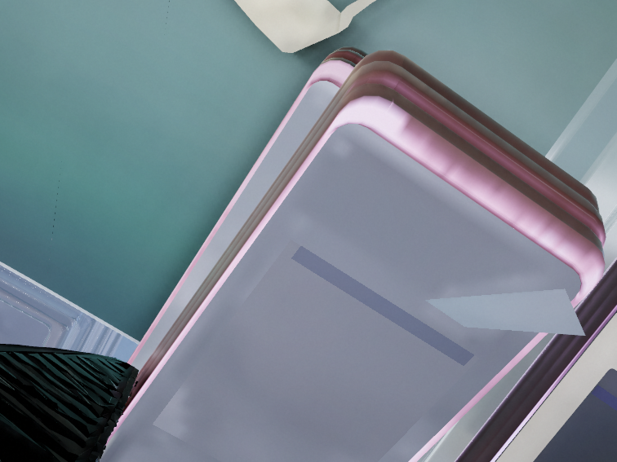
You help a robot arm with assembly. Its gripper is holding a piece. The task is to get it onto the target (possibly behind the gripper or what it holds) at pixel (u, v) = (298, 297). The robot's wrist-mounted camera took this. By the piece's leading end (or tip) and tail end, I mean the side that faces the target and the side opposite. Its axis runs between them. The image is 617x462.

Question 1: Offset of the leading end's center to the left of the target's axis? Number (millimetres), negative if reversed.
-7
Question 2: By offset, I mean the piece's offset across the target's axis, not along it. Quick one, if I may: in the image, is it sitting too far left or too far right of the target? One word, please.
right
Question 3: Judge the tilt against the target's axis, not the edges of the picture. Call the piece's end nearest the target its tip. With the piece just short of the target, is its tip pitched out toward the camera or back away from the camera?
Out toward the camera
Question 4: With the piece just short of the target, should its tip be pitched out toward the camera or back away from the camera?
Back away from the camera
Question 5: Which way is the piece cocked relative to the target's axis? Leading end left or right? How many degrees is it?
5 degrees left
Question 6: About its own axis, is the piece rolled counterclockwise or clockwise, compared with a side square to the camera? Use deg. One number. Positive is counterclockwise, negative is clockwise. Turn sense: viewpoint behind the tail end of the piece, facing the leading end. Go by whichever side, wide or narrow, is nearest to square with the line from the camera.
-32
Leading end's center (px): [323, 330]
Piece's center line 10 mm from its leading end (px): [321, 359]
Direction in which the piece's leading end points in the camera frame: [0.06, -0.41, 0.91]
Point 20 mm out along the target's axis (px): [289, 323]
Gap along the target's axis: 21 mm
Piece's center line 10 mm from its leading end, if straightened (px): [319, 347]
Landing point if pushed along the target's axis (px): [328, 302]
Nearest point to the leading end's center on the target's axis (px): [288, 324]
